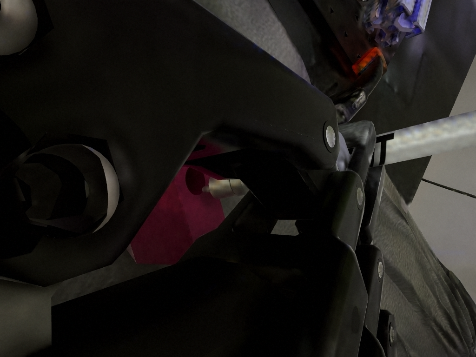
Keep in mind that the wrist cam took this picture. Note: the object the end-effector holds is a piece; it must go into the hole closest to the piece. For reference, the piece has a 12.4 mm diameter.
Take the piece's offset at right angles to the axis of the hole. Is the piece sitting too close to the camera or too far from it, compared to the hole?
Too far
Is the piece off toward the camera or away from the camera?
away from the camera
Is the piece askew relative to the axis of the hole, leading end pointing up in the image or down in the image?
down
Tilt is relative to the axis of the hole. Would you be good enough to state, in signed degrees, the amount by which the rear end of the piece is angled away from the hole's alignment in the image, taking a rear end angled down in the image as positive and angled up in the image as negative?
-4°
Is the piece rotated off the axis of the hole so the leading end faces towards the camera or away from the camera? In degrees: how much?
towards, 4°
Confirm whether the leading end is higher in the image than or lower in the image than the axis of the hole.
lower
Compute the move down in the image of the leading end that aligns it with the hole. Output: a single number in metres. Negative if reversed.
-0.0052
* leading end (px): [202, 190]
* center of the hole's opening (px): [195, 180]
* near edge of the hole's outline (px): [185, 181]
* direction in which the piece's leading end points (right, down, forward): [-0.87, 0.20, 0.46]
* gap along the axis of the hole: 0.0023 m
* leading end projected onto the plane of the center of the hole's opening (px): [198, 190]
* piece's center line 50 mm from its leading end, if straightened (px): [303, 175]
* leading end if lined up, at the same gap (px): [199, 179]
